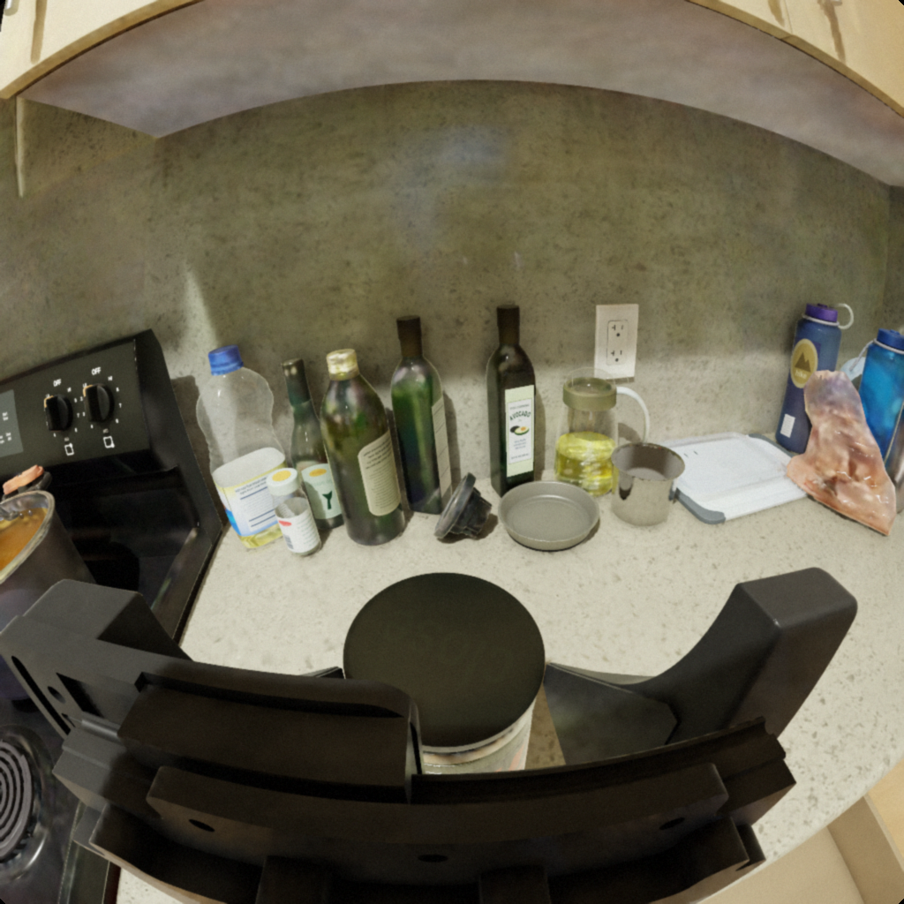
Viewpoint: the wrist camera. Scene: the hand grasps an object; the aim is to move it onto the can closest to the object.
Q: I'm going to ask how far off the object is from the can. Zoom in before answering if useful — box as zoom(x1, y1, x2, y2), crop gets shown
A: zoom(260, 490, 610, 840)
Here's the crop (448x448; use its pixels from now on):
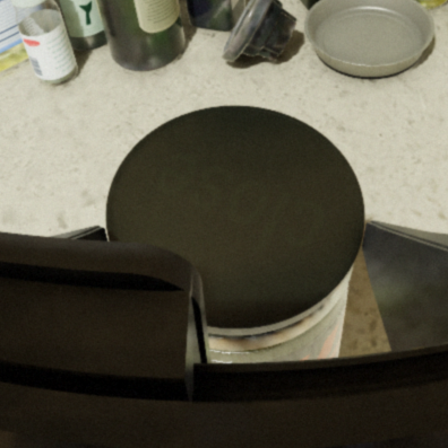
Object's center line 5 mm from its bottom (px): [235, 210]
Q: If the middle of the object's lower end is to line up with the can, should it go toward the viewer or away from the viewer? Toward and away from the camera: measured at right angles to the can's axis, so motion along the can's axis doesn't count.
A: Toward
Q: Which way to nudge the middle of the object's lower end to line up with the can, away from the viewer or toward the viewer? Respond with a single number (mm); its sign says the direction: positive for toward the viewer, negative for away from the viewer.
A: 1.5
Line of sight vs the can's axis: 33°
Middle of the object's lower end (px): [235, 217]
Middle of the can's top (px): [236, 234]
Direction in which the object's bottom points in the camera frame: [-0.01, 0.81, 0.59]
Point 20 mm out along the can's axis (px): [230, 199]
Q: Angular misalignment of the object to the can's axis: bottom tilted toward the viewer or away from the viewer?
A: Away
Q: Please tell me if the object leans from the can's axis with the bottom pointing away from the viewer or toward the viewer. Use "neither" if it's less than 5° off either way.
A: Away
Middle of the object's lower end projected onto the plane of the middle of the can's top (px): [237, 231]
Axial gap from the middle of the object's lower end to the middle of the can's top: 8.1 mm
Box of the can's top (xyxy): [121, 150, 353, 339]
